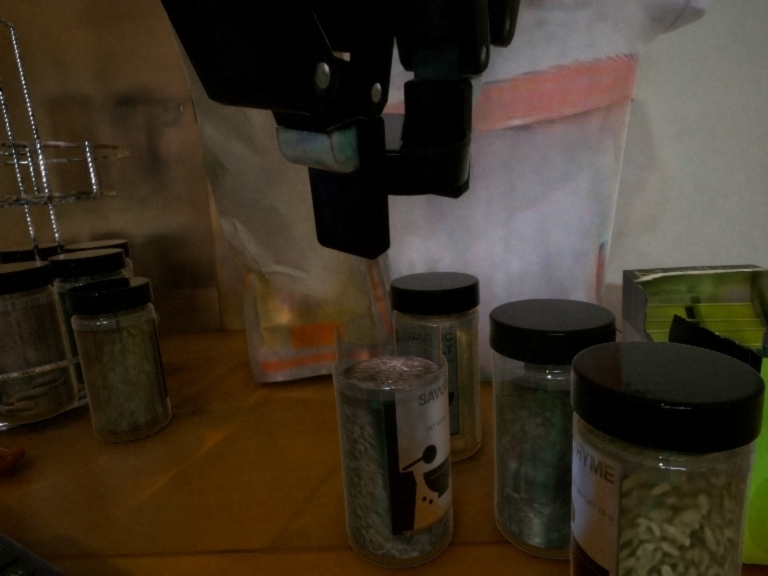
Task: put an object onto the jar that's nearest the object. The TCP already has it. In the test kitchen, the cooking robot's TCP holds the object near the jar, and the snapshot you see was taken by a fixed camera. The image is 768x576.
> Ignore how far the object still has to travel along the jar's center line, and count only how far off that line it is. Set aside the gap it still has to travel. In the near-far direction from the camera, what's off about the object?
It's too near the camera.
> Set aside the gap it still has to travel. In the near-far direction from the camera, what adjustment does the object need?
Move it farther from the camera.
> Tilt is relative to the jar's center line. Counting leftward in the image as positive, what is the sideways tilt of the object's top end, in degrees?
-6°
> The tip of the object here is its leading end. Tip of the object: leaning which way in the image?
Left
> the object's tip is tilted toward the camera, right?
no
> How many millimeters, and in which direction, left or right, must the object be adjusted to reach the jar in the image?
5.3 mm, left
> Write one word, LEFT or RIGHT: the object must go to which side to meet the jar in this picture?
LEFT
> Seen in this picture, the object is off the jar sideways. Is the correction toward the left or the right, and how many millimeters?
Toward the left, 5.3 mm
